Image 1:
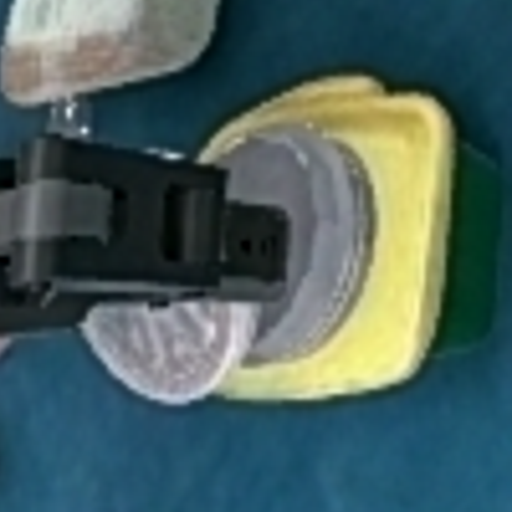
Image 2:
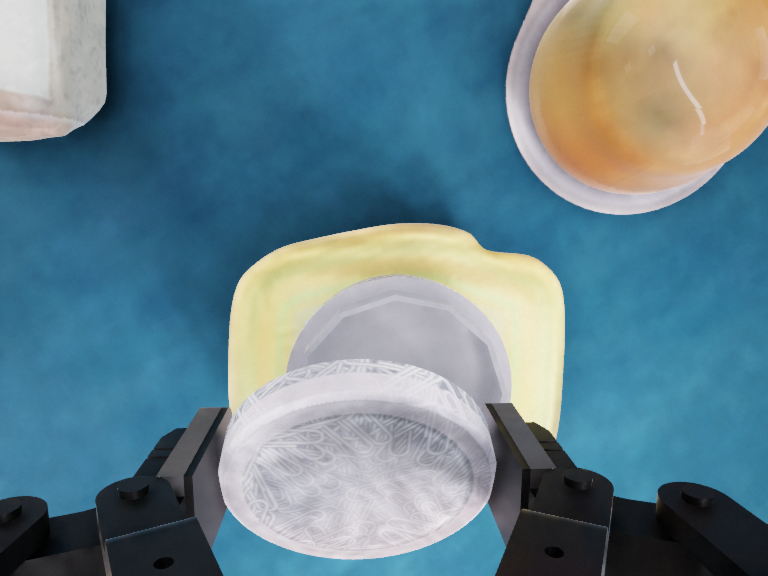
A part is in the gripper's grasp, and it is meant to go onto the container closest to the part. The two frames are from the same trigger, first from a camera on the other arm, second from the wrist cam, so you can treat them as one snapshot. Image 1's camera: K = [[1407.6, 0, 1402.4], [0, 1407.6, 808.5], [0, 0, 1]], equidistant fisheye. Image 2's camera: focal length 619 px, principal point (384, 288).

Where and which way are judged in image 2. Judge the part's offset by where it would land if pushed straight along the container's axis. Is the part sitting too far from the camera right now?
Yes
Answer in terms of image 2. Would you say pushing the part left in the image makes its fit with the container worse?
Yes
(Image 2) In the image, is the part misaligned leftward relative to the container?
Yes
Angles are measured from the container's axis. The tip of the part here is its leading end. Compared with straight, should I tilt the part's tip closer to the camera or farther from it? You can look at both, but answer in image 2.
Farther from the camera.
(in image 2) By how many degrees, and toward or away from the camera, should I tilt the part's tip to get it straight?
28 degrees, away from the camera.
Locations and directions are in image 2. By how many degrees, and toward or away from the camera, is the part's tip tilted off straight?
28 degrees, toward the camera.
